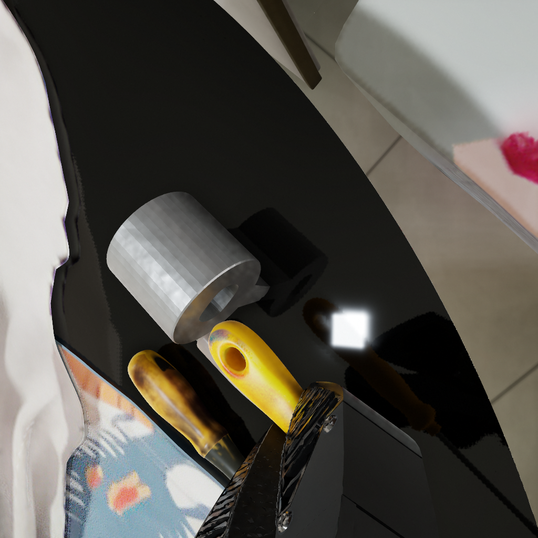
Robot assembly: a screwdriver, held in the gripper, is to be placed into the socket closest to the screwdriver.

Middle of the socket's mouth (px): (219, 303)
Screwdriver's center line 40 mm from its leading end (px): (285, 402)
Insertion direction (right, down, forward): [-0.68, -0.67, 0.30]
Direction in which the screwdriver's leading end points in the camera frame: [-0.68, -0.68, 0.29]
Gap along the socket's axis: 6.8 mm
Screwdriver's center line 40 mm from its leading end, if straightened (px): (285, 401)

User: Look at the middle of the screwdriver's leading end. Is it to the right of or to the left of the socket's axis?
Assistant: Left

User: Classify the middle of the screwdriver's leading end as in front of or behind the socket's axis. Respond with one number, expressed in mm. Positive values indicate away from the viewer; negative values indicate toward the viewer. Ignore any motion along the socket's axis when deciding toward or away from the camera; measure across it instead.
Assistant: -3.0

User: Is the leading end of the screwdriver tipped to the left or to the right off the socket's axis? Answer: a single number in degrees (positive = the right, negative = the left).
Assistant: 0.5

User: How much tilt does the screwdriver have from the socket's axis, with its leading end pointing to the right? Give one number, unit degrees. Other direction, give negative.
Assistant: 0.5
